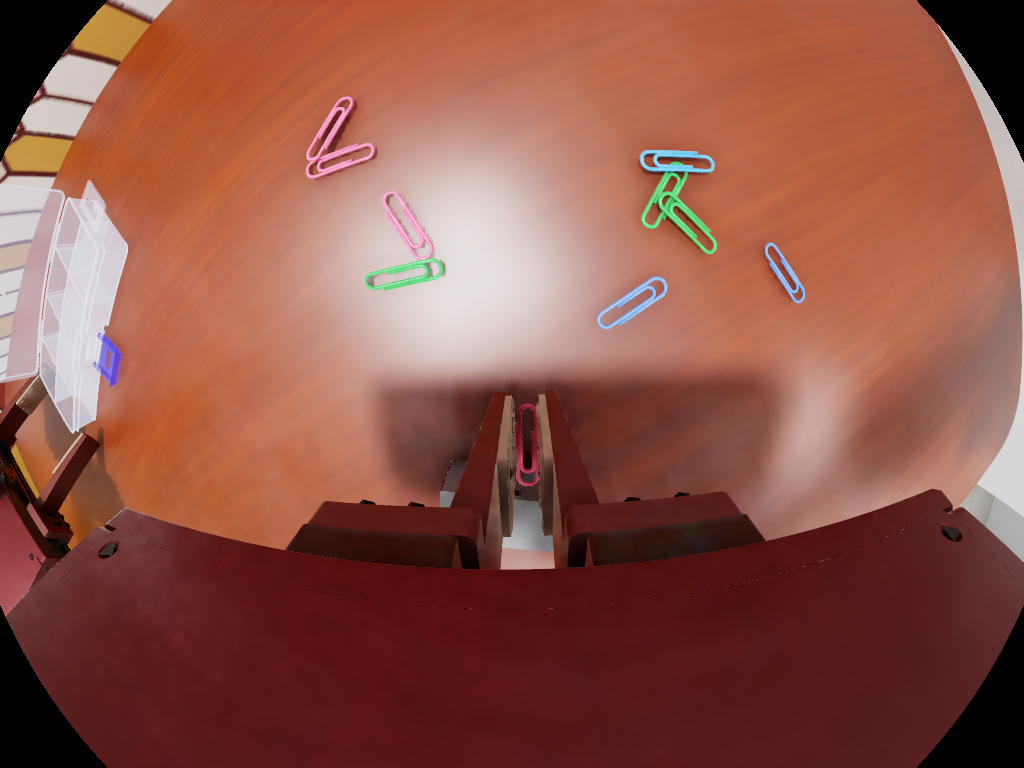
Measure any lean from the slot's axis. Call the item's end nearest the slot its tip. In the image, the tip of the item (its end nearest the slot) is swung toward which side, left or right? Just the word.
right
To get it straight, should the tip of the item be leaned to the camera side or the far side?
Lean it 5° to the far side.
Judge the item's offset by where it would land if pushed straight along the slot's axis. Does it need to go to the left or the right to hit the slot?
left
